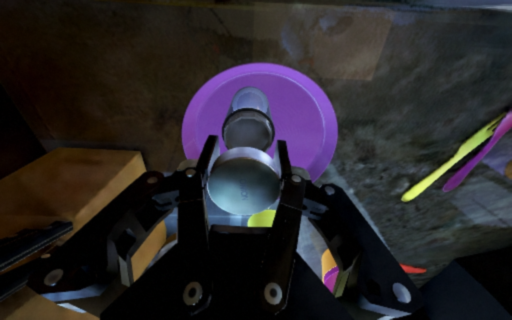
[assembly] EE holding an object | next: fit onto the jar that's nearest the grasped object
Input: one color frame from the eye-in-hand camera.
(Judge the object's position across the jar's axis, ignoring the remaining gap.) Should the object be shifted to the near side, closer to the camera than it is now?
Yes
